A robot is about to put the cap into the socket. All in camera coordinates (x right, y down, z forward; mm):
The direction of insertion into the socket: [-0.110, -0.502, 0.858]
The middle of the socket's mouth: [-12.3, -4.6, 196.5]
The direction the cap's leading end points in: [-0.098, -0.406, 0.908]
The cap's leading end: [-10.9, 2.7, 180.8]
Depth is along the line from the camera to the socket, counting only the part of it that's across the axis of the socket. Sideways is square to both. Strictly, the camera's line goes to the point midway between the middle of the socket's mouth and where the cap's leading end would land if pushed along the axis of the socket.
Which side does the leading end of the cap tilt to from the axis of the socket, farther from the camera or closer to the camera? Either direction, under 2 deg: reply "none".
Farther
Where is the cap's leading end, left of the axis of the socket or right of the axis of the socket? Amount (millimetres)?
Left, 0.4 mm
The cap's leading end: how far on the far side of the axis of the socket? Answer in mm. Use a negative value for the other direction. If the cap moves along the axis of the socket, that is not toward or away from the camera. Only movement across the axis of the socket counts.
-1.6
